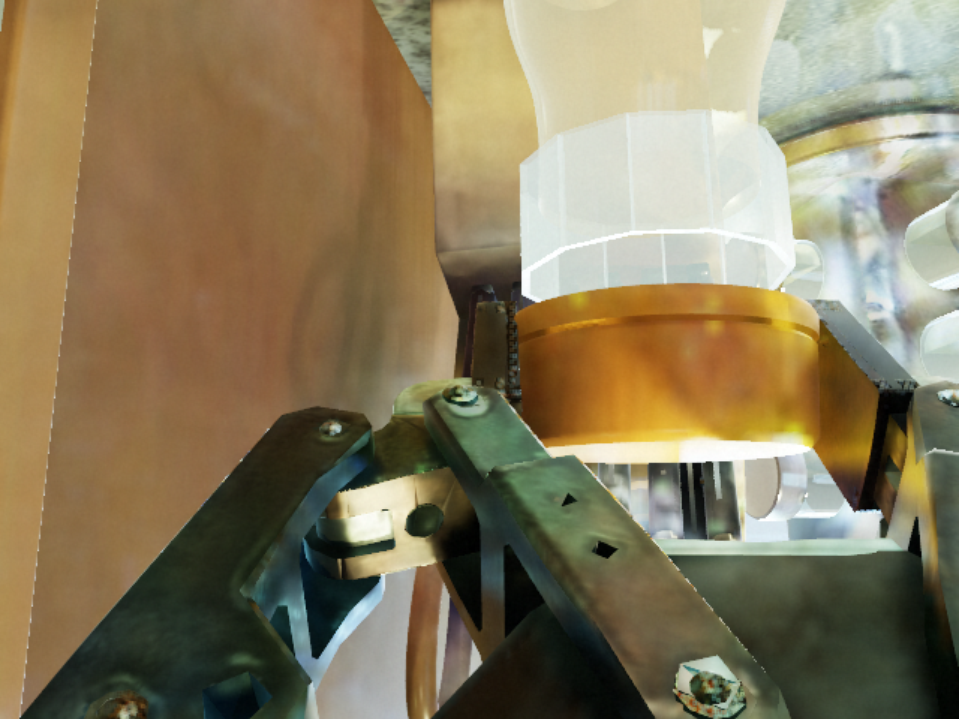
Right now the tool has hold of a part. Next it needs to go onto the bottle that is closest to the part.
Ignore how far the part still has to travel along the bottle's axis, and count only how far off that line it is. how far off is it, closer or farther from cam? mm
farther, 3 mm
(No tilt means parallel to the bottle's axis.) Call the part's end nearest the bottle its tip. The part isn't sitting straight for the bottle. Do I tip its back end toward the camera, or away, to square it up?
Toward
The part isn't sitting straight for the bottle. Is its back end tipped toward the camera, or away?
Away
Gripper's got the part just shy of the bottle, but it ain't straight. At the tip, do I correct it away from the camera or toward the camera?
Away
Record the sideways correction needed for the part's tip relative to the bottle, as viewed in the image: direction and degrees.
Left, 2°
